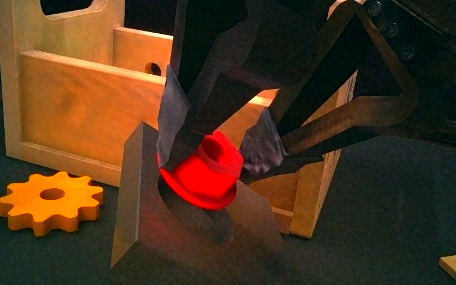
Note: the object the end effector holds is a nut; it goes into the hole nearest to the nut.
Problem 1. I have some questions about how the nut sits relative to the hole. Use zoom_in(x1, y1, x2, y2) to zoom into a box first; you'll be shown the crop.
zoom_in(70, 105, 250, 285)
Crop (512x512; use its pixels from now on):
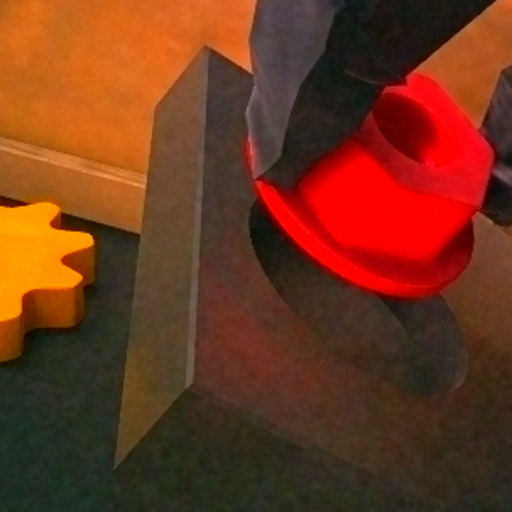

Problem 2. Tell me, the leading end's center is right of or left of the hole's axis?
Left

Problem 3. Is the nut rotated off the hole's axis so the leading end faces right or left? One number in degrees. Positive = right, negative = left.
1

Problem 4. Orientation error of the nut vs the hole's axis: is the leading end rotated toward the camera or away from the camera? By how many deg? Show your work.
If it were straight, the nut would be seen about 67° from end-on
It's seen about 55° from end-on
Its rear end leans 67 - 55 = 12° toward the camera, so its leading end points away from the camera
Answer: 12° away
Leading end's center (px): (358, 195)
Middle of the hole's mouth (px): (361, 287)
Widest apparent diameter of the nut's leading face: 257 px
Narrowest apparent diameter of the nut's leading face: 147 px
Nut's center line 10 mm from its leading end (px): (399, 146)
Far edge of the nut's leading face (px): (405, 146)
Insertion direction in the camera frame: [-0.63, 0.71, 0.31]
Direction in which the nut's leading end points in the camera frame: [-0.56, 0.66, 0.49]
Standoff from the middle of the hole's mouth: 10.4 mm
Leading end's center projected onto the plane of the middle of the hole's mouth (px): (311, 248)
